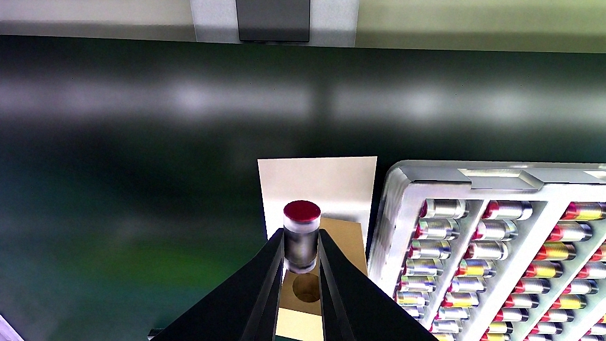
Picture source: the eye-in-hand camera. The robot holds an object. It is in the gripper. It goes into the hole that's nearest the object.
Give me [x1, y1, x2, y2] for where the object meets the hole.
[220, 171, 390, 341]
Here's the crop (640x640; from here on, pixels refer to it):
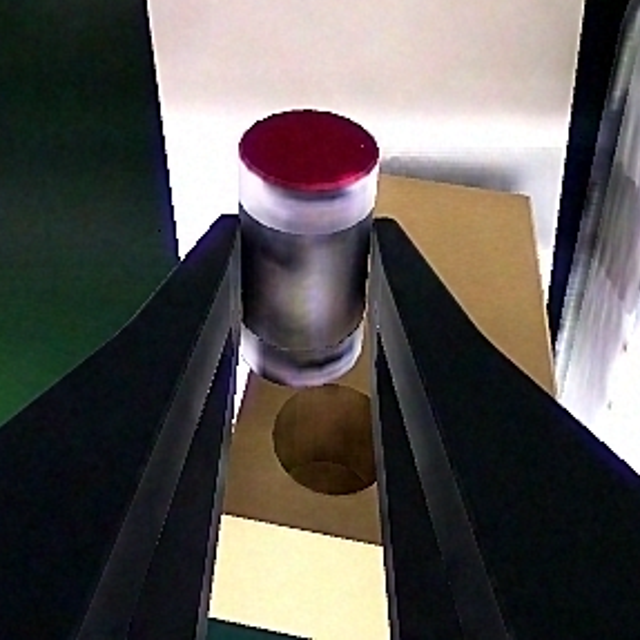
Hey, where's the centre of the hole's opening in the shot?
(333, 435)
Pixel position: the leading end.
(299, 337)
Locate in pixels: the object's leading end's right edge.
(362, 343)
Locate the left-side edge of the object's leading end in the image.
(236, 331)
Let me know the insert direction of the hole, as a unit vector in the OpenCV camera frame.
[-0.06, 0.90, 0.43]
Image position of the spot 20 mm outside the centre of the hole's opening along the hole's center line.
(342, 346)
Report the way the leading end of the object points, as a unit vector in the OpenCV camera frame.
[-0.05, 0.92, 0.39]
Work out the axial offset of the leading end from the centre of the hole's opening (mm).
21.2 mm
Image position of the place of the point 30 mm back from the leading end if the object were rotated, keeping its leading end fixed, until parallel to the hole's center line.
(311, 174)
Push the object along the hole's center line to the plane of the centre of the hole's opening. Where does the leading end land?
(291, 433)
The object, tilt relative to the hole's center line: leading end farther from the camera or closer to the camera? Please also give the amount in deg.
closer, 3°
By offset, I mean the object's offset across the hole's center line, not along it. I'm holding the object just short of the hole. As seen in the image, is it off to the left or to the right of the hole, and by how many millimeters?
To the left, 6.6 mm
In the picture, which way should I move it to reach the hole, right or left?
right
